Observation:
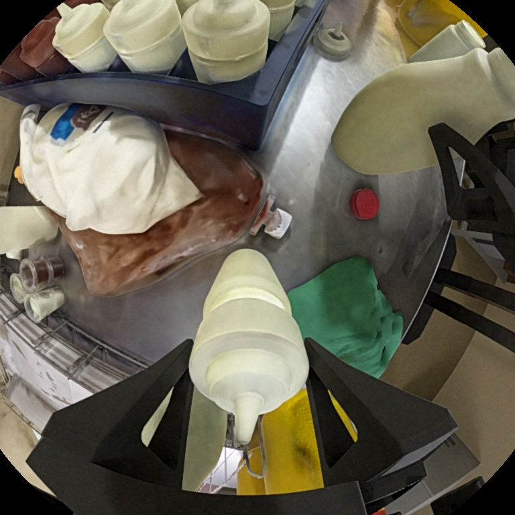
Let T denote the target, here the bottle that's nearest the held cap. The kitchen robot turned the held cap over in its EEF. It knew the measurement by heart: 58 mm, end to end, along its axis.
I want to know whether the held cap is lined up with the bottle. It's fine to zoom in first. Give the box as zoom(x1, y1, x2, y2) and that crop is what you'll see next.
zoom(90, 240, 350, 500)
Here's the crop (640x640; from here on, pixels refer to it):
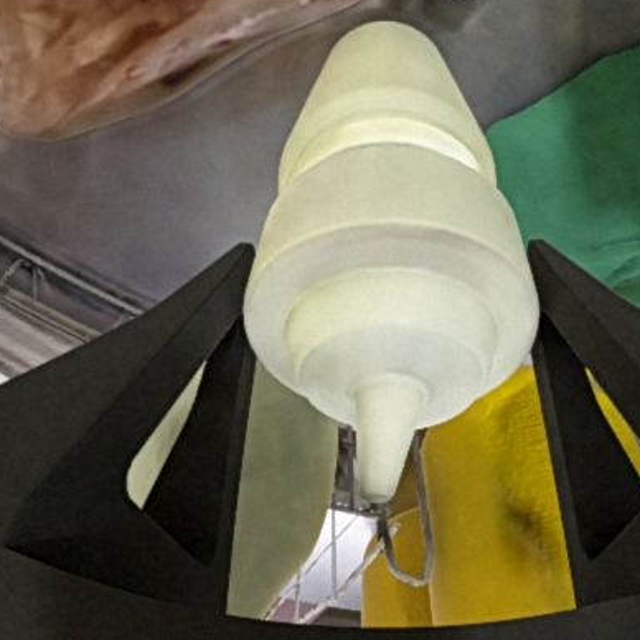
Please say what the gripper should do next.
Tilt the held cap's rear end 7 degrees nearer to the camera, pivoting on its leading end. Then slide it straight on.
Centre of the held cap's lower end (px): [391, 256]
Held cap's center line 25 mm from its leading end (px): [391, 344]
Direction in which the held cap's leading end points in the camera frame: [-0.03, -0.30, 0.95]
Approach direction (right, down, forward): [-0.05, -0.17, 0.98]
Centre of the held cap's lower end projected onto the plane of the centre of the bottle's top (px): [391, 246]
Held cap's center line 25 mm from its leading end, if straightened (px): [394, 332]
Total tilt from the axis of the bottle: 7 degrees
